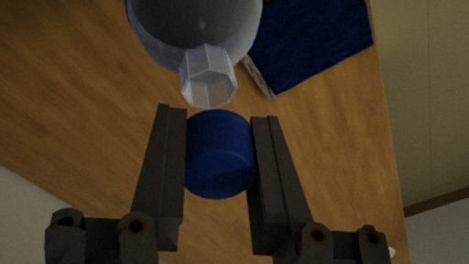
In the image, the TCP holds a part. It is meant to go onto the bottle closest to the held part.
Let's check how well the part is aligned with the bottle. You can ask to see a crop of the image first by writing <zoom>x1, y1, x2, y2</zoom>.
<zoom>100, 20, 320, 240</zoom>
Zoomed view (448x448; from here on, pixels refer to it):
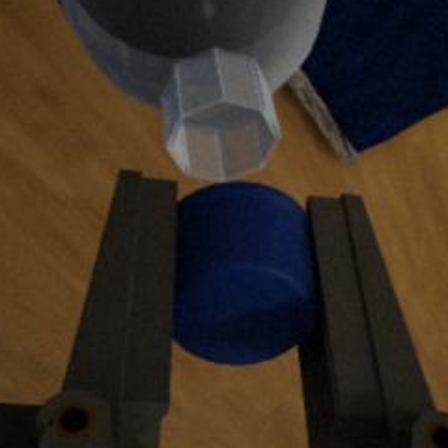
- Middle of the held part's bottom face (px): (236, 242)
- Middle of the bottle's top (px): (223, 142)
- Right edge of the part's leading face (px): (313, 233)
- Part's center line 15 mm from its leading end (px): (238, 292)
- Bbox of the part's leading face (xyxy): [158, 181, 313, 295]
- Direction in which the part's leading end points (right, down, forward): [-0.07, -0.67, 0.74]
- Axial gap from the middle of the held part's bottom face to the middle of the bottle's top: 29.9 mm
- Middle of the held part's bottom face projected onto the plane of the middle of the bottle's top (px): (221, 149)
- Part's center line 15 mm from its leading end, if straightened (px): (245, 297)
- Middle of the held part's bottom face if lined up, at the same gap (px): (239, 235)
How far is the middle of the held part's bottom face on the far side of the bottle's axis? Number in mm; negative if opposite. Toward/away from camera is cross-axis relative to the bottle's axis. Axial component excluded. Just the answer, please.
2.1
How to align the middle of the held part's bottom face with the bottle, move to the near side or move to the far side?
Near side
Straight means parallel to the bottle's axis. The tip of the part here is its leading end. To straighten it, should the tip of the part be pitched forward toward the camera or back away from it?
The tip should be pitched forward toward the camera.
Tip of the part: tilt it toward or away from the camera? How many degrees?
Toward, 7°
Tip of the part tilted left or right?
Right
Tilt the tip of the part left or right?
Left
